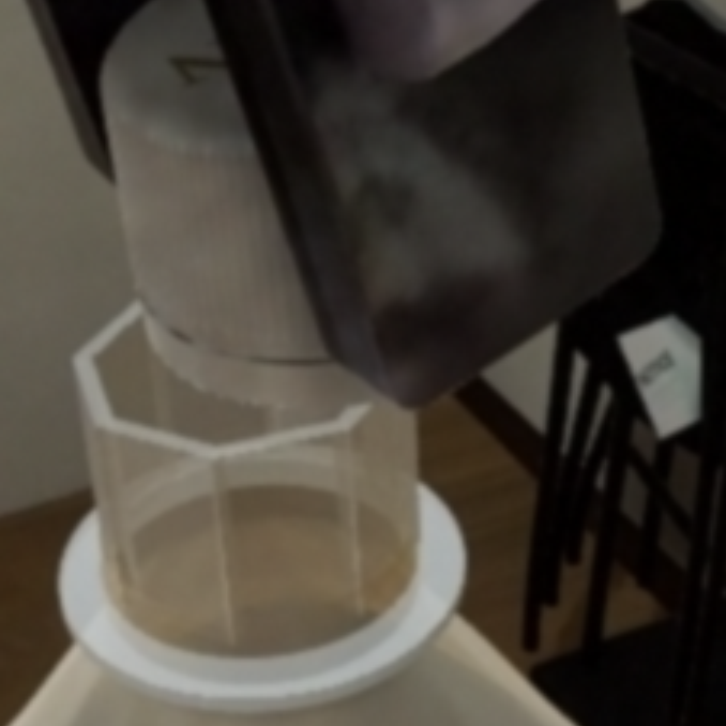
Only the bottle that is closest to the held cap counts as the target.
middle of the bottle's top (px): (237, 357)
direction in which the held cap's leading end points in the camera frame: [0.23, 0.78, 0.57]
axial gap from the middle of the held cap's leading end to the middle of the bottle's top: 5.5 mm
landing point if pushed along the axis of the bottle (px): (355, 341)
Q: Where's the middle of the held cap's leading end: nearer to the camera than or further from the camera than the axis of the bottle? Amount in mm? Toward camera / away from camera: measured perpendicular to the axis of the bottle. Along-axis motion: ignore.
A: 0.9 mm further
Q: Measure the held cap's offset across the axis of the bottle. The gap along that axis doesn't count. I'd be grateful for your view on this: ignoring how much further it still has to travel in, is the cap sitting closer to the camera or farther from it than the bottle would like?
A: farther
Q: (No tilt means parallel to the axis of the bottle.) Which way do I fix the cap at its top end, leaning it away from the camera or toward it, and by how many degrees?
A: Away from the camera, 4.2°
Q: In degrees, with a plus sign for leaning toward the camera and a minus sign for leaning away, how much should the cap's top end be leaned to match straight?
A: -4.2°
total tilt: 6.9°
